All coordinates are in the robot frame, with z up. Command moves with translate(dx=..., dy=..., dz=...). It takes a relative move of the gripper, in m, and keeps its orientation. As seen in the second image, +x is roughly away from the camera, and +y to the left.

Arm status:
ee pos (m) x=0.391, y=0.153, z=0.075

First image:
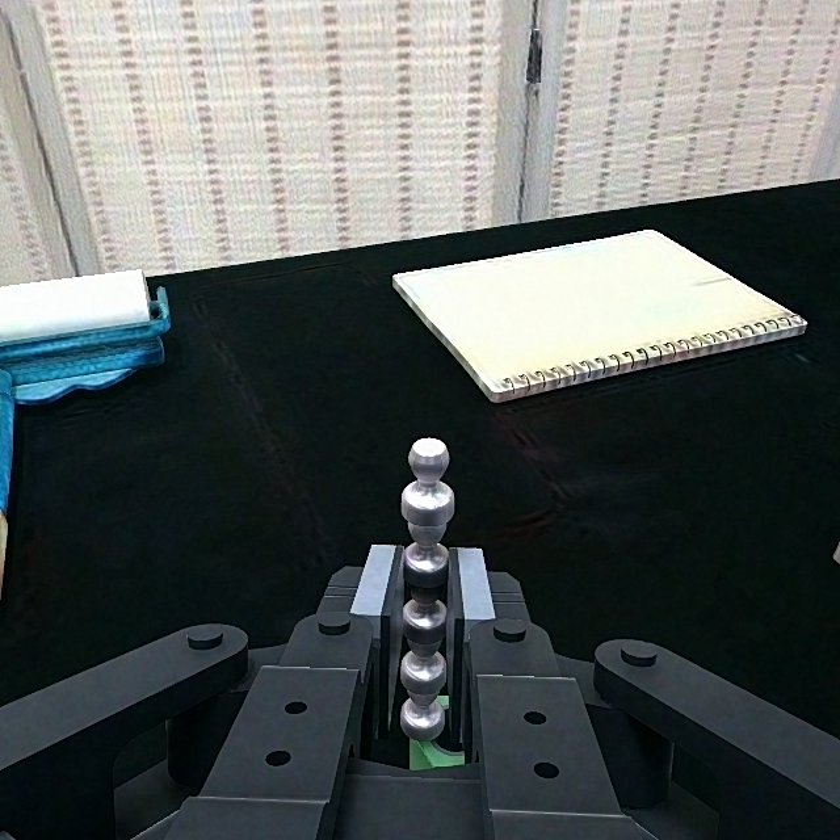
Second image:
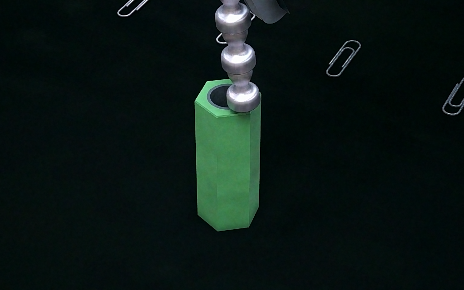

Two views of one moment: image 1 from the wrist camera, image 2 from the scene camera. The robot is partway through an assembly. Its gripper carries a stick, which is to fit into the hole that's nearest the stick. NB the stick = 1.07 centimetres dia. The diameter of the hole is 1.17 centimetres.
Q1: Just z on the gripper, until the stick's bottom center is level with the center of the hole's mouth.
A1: translate(dx=0.000, dy=0.000, dz=-0.003)
